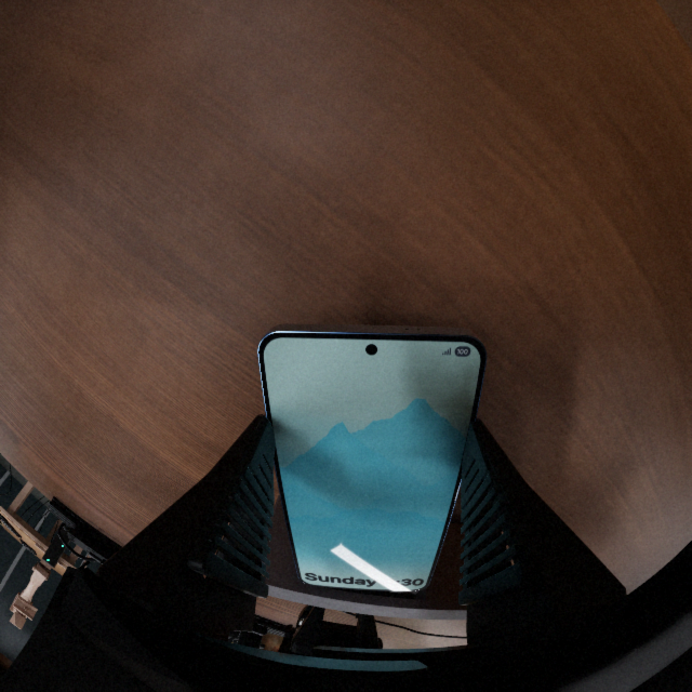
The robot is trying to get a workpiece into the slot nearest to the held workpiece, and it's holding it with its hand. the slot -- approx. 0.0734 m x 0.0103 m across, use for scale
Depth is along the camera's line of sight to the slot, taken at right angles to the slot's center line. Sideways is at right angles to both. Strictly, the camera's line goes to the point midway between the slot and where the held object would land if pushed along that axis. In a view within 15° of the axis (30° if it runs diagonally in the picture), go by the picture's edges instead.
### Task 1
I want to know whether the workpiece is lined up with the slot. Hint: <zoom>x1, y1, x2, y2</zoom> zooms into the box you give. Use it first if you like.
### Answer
<zoom>170, 240, 590, 660</zoom>
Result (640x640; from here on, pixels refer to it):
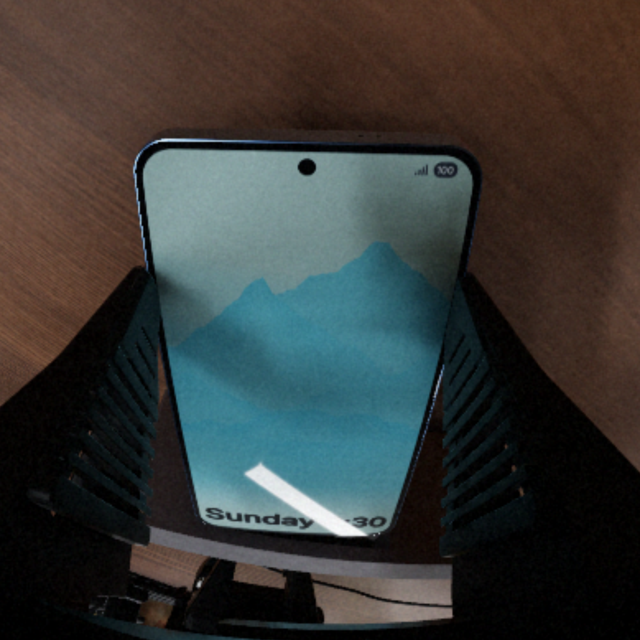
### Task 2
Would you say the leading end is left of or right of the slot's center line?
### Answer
Left
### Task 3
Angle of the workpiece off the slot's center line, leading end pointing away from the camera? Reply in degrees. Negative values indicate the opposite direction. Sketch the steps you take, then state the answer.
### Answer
Leading end at [294, 526]
50 mm back along its center line: [298, 450]
If it were straight, that would be at [323, 475]
The difference has a component of 13.5 px away from the camera
At about 2.97 px/mm, that's 13.5 / 2.97 = 4.5 mm
Its rear end leans asin(4.5 / 50) = 5° that way, so its leading end points toward the camera
Answer: -5
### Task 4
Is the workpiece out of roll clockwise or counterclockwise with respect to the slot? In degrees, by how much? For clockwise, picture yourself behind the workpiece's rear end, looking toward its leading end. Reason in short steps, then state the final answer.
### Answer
Across its leading end, its midline runs from [207, 518] to [381, 528]
Matched to the slot, that would run from [208, 516] to [381, 530]
So it's rolled about 2° counterclockwise
Answer: Counterclockwise, 2 degrees
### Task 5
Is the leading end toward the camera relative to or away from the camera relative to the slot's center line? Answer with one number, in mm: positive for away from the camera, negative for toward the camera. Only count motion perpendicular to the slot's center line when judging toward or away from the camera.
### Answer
-3.0
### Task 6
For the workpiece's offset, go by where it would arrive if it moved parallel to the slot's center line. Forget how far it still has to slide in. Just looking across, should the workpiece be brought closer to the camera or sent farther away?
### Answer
farther away
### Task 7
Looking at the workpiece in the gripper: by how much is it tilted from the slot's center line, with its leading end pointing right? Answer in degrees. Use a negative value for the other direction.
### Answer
12
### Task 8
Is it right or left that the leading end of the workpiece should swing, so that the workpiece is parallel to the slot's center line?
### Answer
Left
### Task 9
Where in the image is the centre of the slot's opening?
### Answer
[296, 528]
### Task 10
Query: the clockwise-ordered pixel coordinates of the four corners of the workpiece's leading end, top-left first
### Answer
[209, 510], [380, 519], [381, 536], [206, 526]
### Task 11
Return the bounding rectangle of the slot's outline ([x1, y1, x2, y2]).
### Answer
[198, 499, 390, 549]
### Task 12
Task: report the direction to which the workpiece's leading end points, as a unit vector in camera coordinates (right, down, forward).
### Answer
[0.01, 0.93, 0.37]
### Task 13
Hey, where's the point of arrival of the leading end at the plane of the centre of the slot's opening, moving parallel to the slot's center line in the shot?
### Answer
[290, 532]
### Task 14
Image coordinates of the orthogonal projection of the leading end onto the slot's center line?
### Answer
[300, 521]
